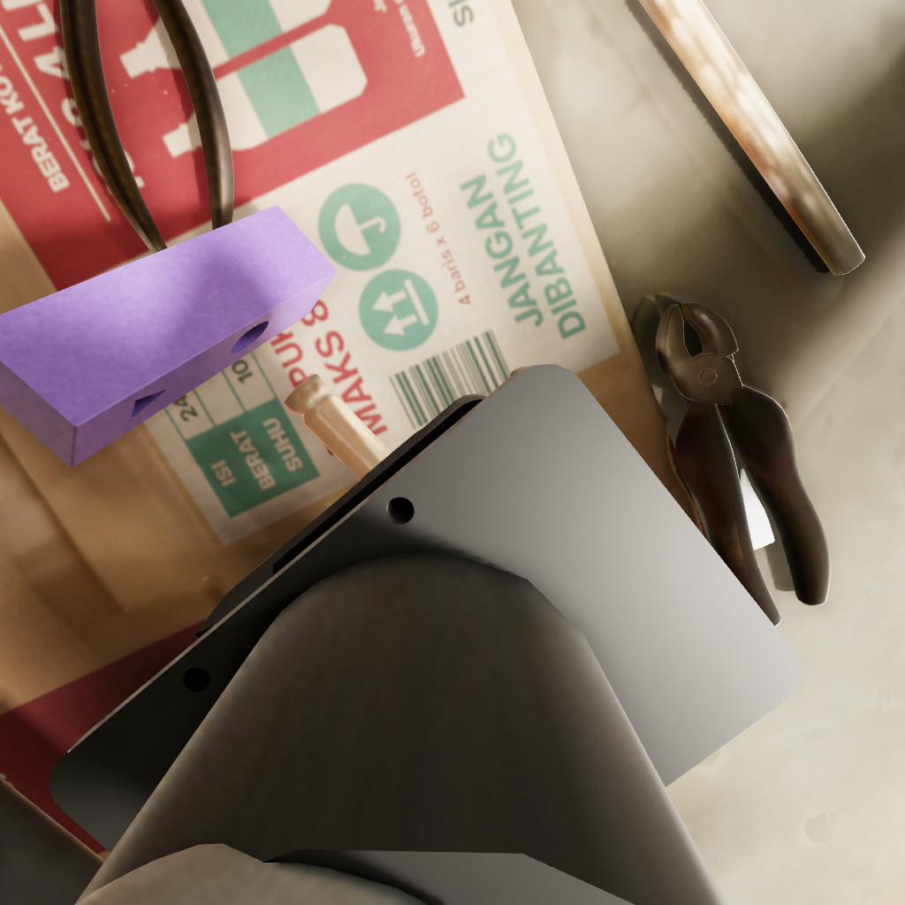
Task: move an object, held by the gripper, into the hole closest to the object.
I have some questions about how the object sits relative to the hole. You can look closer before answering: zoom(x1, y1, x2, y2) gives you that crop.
zoom(160, 250, 420, 510)
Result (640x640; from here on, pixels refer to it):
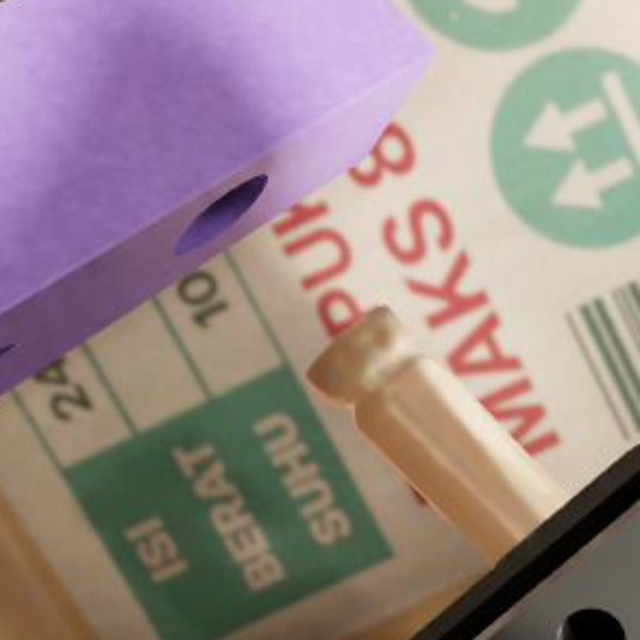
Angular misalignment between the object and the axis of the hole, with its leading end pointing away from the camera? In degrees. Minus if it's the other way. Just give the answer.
0
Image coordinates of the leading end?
[343, 339]
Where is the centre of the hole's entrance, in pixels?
[221, 215]
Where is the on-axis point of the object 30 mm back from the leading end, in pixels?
[498, 498]
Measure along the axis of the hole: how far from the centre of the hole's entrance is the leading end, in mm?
21.4 mm
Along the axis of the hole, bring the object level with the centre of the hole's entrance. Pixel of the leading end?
[224, 219]
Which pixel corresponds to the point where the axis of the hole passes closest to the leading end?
[341, 337]
